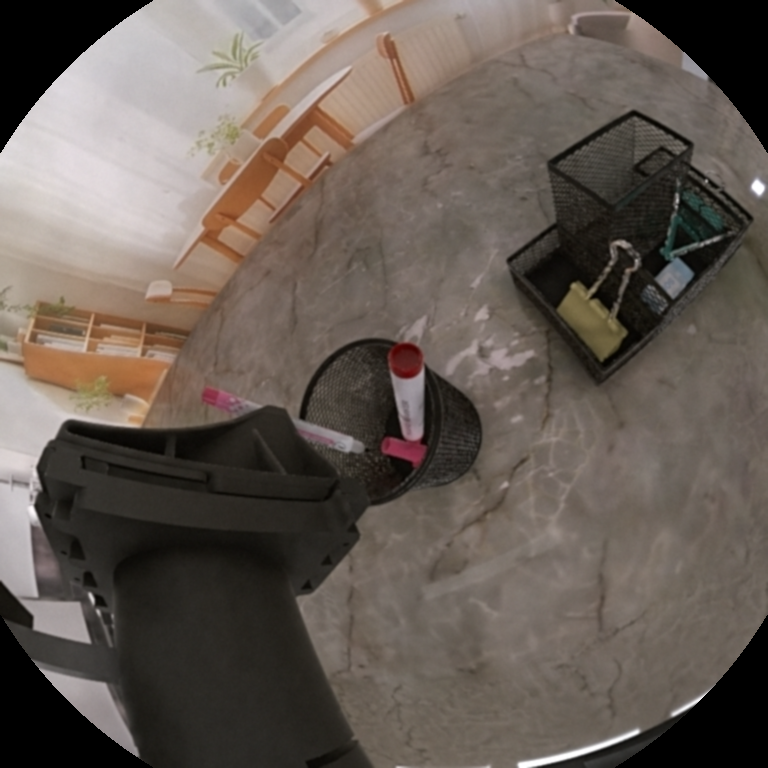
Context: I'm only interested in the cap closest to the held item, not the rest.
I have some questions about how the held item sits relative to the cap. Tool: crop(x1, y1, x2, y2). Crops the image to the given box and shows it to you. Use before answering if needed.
crop(300, 410, 400, 510)
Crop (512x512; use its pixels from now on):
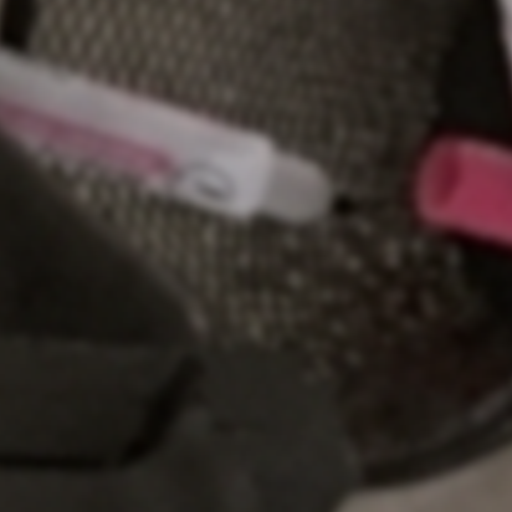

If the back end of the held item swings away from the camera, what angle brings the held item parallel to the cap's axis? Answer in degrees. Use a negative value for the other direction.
-2

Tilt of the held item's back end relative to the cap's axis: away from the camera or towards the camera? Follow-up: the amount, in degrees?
Away, 2°

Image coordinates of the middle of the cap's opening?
[440, 178]

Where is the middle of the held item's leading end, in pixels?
[362, 210]

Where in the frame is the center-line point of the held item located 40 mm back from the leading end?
[62, 116]

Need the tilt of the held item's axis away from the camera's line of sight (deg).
64°

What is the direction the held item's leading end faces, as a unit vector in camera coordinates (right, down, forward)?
[0.84, 0.35, 0.41]

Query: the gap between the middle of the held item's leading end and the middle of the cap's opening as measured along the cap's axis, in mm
9.4 mm

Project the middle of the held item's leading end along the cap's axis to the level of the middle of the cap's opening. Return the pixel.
[426, 227]

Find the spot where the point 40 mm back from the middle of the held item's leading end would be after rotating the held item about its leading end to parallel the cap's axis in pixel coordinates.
[62, 124]
